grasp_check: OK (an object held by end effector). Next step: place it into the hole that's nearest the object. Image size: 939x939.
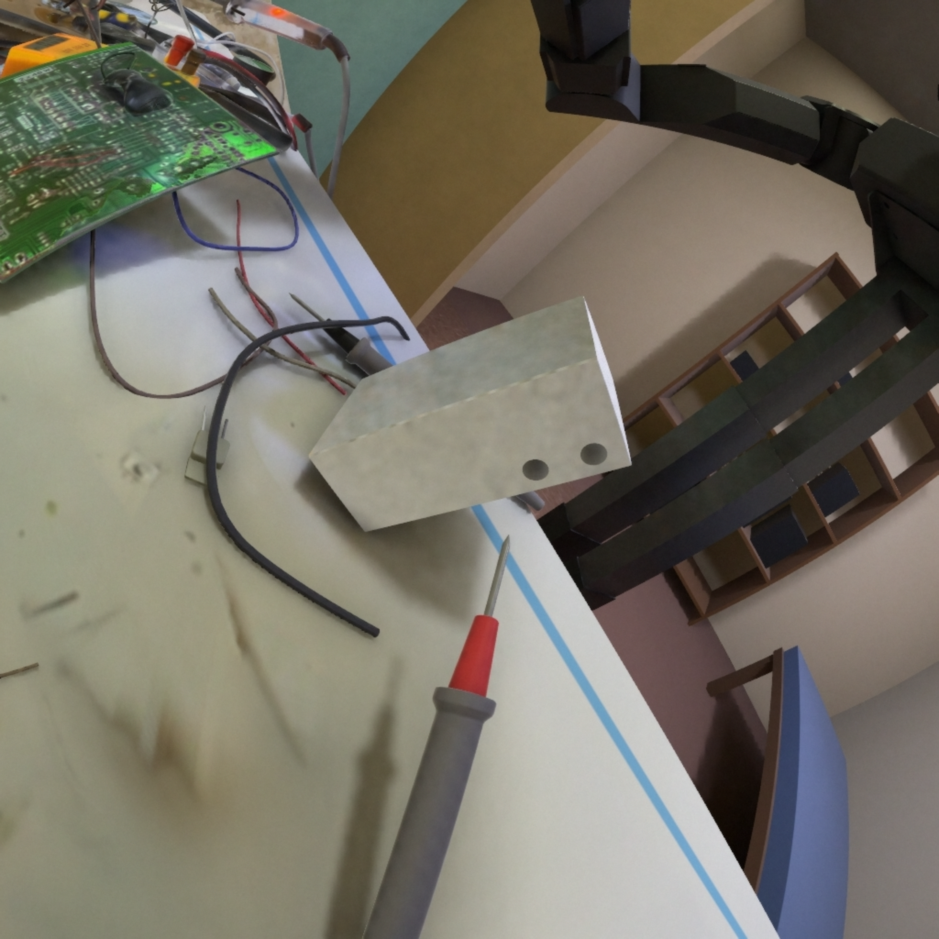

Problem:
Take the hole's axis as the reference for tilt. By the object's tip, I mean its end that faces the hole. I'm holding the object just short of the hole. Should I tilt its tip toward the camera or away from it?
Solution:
Away from the camera.
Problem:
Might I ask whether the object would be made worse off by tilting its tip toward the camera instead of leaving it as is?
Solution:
Yes
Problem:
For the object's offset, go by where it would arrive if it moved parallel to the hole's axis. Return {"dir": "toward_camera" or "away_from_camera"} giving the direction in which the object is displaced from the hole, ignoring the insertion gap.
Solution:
{"dir": "away_from_camera"}
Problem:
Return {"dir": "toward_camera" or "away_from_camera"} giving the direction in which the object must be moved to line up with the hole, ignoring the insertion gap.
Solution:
{"dir": "toward_camera"}
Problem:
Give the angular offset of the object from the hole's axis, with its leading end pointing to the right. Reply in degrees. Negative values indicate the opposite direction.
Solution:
7
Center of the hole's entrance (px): (535, 470)
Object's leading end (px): (509, 534)
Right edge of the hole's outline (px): (548, 471)
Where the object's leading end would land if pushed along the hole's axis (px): (516, 471)
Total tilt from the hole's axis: 19°
